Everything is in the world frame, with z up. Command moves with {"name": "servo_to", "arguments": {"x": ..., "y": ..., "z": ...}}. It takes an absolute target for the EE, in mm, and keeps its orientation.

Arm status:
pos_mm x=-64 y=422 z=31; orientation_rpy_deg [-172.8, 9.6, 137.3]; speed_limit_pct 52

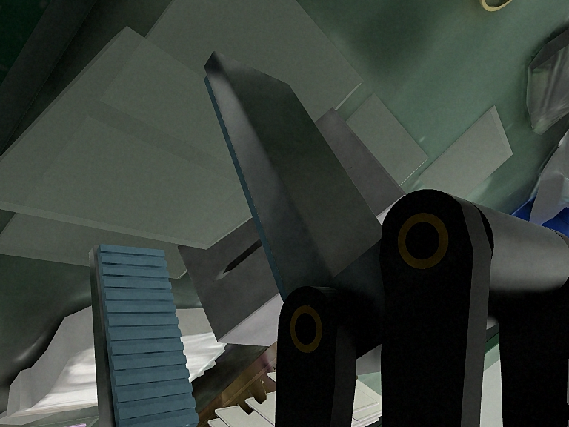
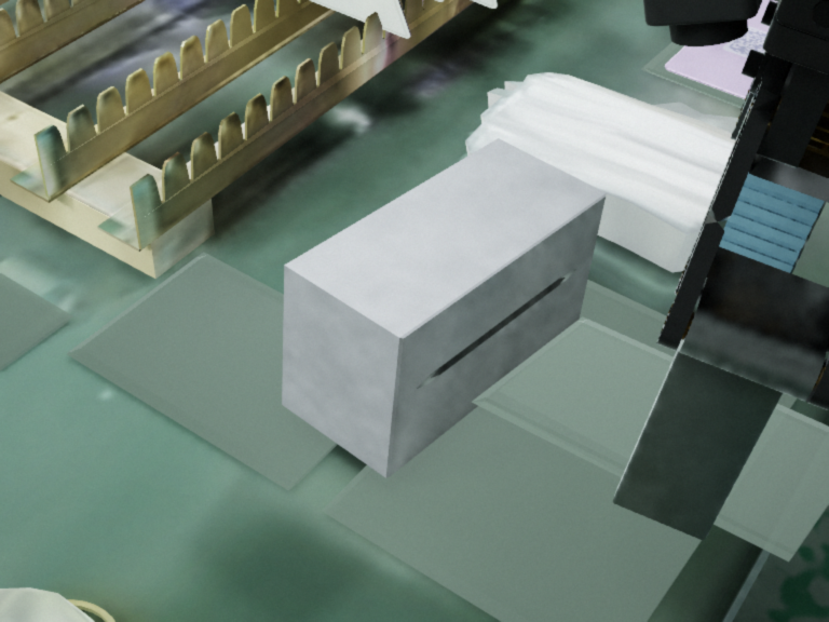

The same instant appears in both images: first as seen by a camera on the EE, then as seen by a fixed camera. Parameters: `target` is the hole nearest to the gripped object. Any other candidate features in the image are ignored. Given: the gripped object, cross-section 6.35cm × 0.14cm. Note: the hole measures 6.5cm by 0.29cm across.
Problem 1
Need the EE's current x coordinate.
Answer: -64
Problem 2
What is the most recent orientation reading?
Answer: [-172.8, 9.6, 137.3]
